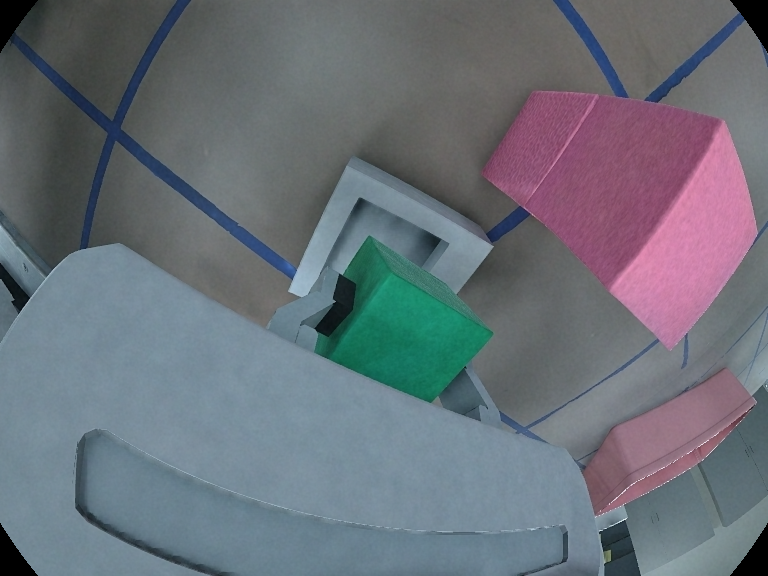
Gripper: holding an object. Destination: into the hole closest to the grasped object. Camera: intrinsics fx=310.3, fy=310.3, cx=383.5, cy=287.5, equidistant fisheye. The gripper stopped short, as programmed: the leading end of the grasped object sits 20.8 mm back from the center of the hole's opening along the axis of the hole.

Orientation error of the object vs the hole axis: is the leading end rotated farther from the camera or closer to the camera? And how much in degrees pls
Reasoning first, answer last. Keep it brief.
Leading end at [379, 303]
50 mm back along its center line: [399, 363]
If it were straight, that would be at [379, 385]
The difference has a component of 18.6 px closer to the camera
At about 1.77 px/mm, that's 18.6 / 1.77 = 10.5 mm
Its tail end leans asin(10.5 / 50) = 12° that way, so its leading end points farther from the camera
=> Farther, 12 degrees
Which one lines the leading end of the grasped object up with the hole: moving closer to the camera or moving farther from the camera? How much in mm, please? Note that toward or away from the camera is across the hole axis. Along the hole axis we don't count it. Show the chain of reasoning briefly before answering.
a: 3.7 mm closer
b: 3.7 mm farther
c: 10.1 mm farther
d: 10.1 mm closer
Leading end at [379, 303], hole at [379, 264]
Gap along the axis ≈ 20.8 mm
Pushed straight in, it lands at [380, 280]
Its miss has a component of 16.2 px farther from the camera
Scale that way ≈ 1.6 px/mm
Offset = 16.2 / 1.6 = 10.1 mm
=> d
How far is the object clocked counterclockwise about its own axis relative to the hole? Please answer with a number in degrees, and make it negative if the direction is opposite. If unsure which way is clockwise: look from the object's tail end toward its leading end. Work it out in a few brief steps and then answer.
Across its leading end, its midline runs from [352, 342] to [410, 260]
Matched to the hole, that would run from [357, 344] to [405, 257]
So it's rolled about 7° clockwise
=> -7
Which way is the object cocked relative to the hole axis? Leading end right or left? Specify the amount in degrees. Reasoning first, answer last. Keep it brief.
Leading end at [379, 303]
50 mm back along its center line: [399, 363]
If it were straight, that would be at [379, 385]
The difference has a component of 19.4 px right
At about 2.81 px/mm, that's 19.4 / 2.81 = 6.9 mm
Its tail end leans asin(6.9 / 50) = 8° that way, so its leading end points left
=> Left, 8 degrees
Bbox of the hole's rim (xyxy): [314, 196, 450, 318]
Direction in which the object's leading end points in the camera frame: [-0.15, -0.37, 0.92]
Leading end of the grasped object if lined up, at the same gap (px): [379, 286]
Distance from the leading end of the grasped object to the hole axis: 10.1 mm
